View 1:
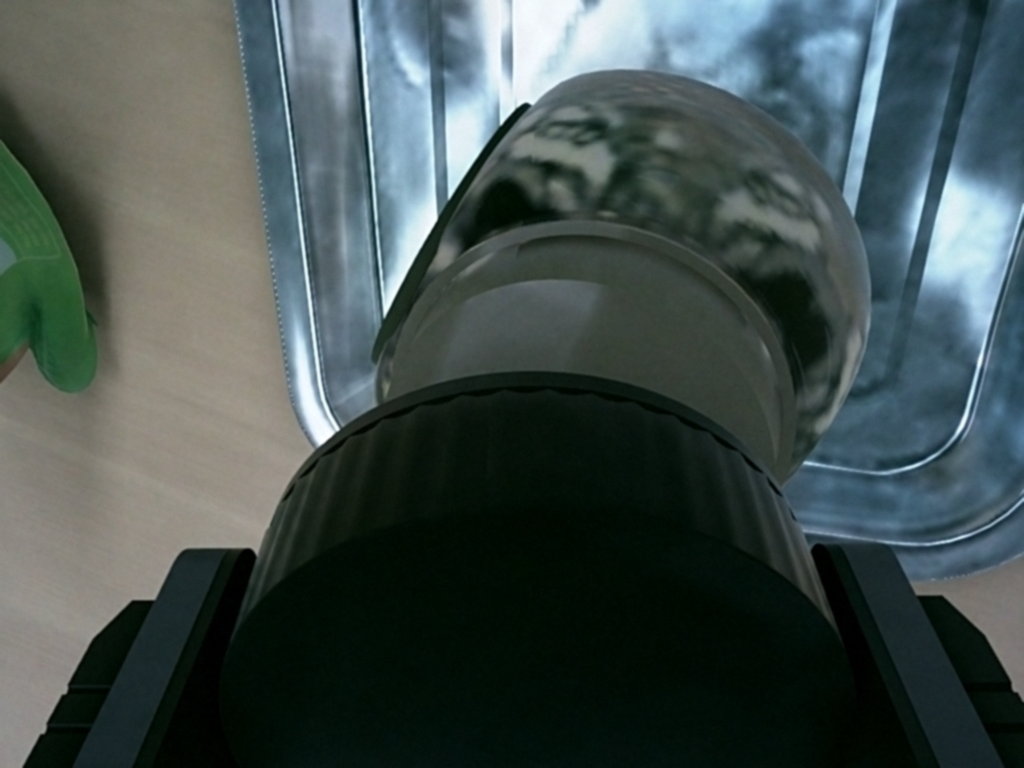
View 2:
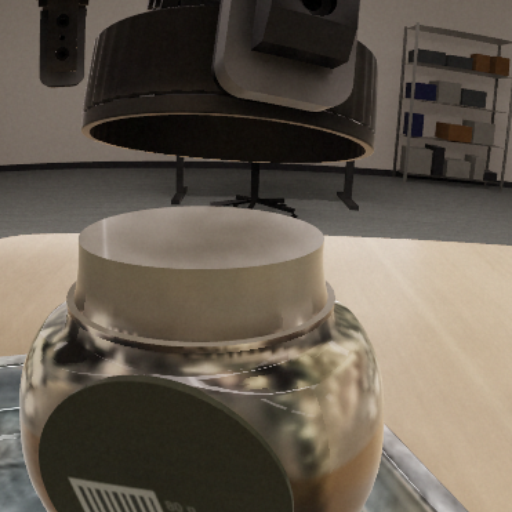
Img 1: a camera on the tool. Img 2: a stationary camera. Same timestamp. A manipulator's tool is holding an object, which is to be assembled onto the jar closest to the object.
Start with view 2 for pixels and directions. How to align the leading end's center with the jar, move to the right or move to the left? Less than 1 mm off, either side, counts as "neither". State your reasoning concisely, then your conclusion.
Leading end at [227, 143], jar at [201, 230]
Gap along the axis ≈ 19.6 mm
Pushed straight on, it lands at [224, 230]
Its miss has a component of 23.7 px to the right
Scale that way ≈ 4.44 px/mm
Offset = 23.7 / 4.44 = 5.3 mm
Answer: Left
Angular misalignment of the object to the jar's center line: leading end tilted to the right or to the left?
Left
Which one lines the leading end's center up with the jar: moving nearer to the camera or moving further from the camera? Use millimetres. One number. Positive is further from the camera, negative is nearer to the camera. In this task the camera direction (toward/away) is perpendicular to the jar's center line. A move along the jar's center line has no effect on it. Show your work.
View 2: leading end at [227, 143], jar at [201, 230]
View 1: leading end at [532, 592], jar at [566, 468]
Let g be the gap along the axis, d the offset away from view 2's camera, and s the offset to the right in view 2
s ≈ 5.3 mm
In view 2 it looks 19.2 mm out along the axis: 0.97 g + 0.25 d - 0.01 s = 19.2
In view 1 it looks 0.9 mm across the axis (right is positive): 1.0 d - 0.01 s = 0.9
Solving: g = 19.6 mm, d = 1.0 mm
Answer: -1.0
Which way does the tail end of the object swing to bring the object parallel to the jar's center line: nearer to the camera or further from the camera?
Nearer
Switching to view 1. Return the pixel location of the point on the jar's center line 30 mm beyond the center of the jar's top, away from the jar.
[515, 617]
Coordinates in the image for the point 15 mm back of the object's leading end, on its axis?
[532, 701]
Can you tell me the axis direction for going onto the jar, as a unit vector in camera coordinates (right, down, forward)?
[0.24, -0.43, 0.87]
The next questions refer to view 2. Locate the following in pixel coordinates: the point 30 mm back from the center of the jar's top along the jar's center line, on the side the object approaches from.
[203, 95]
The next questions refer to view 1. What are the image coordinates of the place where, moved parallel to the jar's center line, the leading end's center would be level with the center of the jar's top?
[562, 500]
